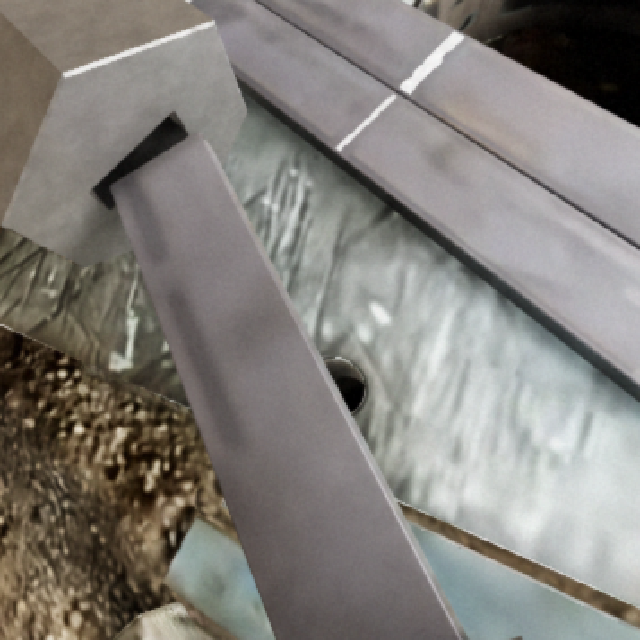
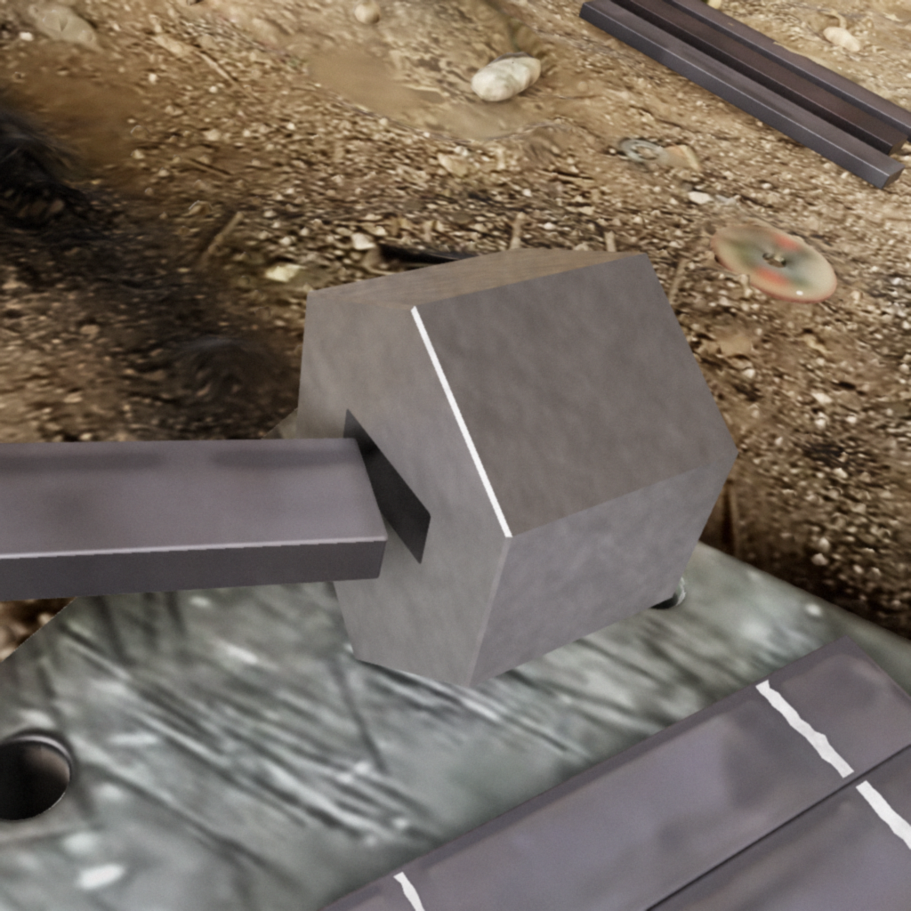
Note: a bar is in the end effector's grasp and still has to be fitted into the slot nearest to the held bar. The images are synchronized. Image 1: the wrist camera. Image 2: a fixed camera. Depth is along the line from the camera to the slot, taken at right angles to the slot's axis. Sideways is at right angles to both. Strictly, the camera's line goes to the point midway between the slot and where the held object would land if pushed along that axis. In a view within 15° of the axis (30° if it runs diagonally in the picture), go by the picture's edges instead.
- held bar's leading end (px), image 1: (160, 166)
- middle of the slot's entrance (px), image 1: (140, 162)
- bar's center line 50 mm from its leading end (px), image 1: (249, 366)
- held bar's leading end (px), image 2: (367, 505)
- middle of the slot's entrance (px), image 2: (382, 484)
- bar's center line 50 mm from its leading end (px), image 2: (33, 517)
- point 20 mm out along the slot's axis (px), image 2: (270, 520)
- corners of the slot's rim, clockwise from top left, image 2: (346, 407), (431, 515), (420, 565), (340, 457)
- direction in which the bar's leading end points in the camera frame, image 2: [0.94, -0.02, 0.33]
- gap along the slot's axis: 4.2 mm
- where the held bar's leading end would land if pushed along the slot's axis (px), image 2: (390, 498)
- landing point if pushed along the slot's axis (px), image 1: (149, 156)
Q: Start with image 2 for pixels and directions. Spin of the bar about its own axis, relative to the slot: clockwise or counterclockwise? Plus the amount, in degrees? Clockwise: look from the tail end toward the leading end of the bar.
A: counterclockwise, 3°
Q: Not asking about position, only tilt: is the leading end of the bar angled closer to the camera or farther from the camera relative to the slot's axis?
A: closer
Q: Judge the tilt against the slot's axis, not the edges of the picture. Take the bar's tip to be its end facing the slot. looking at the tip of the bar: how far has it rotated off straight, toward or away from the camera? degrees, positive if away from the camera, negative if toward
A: -9°
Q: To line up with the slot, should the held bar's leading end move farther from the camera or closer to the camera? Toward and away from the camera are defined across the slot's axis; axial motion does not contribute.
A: farther
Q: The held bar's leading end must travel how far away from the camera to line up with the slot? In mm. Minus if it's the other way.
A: 1.2
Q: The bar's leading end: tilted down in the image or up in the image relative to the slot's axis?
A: down
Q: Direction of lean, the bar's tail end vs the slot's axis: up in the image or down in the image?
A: up
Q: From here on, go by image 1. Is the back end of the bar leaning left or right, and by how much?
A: Left, 17°
